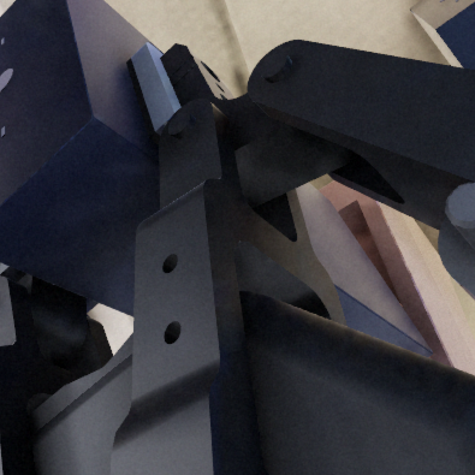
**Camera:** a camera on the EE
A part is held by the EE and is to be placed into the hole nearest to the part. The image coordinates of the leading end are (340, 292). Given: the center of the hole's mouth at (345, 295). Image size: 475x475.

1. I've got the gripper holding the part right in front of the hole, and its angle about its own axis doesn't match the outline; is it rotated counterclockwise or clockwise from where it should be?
It's rotated 9° counterclockwise from where it should be.

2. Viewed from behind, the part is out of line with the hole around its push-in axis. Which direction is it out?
Counterclockwise

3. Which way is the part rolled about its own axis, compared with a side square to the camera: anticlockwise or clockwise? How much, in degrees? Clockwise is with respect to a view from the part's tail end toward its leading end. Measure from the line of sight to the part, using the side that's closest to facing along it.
clockwise, 23 deg

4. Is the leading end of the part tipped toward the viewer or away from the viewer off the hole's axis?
away

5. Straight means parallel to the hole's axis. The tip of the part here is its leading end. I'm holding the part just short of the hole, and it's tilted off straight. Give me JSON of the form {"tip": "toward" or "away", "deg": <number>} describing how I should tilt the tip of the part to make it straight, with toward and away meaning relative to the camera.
{"tip": "toward", "deg": 7}

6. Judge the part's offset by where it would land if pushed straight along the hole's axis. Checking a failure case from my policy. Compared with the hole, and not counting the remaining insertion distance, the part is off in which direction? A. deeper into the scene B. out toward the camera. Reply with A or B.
B

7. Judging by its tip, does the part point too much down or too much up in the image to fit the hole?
up

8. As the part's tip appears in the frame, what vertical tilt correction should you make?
Tip tilted down
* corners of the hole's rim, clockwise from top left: (287, 242), (357, 199), (430, 372), (331, 416)
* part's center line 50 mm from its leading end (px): (272, 245)
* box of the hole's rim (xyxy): [287, 199, 430, 416]
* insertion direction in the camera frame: [0.66, 0.56, 0.51]
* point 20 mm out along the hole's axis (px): (318, 275)
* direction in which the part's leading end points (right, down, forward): [0.61, 0.49, 0.62]
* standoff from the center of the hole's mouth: 6.7 mm
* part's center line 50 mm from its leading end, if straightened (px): (263, 233)
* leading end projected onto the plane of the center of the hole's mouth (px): (349, 299)
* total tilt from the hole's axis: 8 deg
